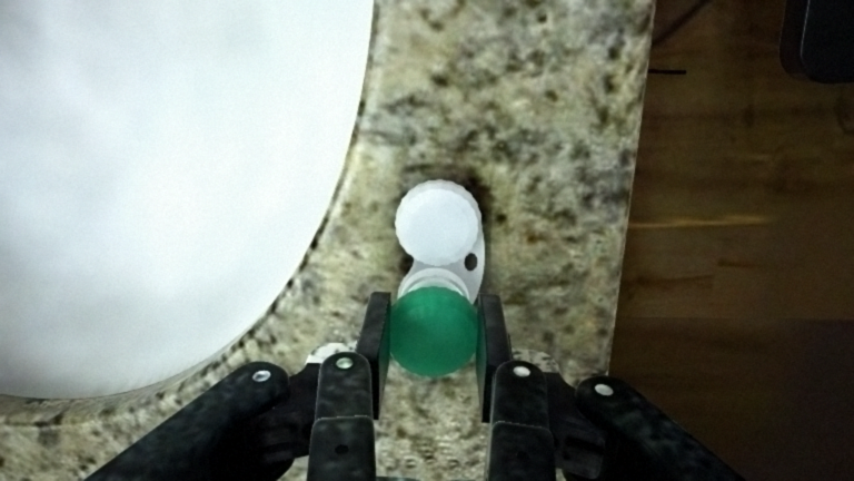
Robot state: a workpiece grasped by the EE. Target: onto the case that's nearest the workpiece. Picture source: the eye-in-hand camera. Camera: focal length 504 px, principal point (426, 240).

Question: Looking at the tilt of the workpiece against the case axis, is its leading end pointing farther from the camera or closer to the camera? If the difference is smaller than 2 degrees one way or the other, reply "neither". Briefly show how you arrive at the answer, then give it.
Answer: If it were straight, the workpiece would be seen about 29° from end-on
It's seen about 35° from end-on
Its rear end leans 35 - 29 = 6° farther from the camera, so its leading end points closer to the camera
=> Closer
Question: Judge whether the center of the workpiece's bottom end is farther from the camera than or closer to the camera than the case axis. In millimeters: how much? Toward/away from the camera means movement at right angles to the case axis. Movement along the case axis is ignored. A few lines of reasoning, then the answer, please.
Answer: Leading end at (432, 326), case at (434, 307)
Gap along the axis ≈ 21.9 mm
Pushed straight on, it lands at (434, 298)
Its miss has a component of 9.6 px closer to the camera
Scale that way ≈ 2.36 px/mm
Offset = 9.6 / 2.36 = 4.1 mm
=> 4.1 mm closer
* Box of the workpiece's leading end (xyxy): [385, 285, 479, 363]
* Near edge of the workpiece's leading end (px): (435, 285)
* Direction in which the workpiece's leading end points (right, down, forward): [-0.03, -0.43, 0.90]
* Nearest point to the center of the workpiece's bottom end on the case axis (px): (432, 336)
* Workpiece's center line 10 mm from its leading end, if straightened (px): (431, 341)
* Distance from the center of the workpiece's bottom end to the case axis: 4.1 mm
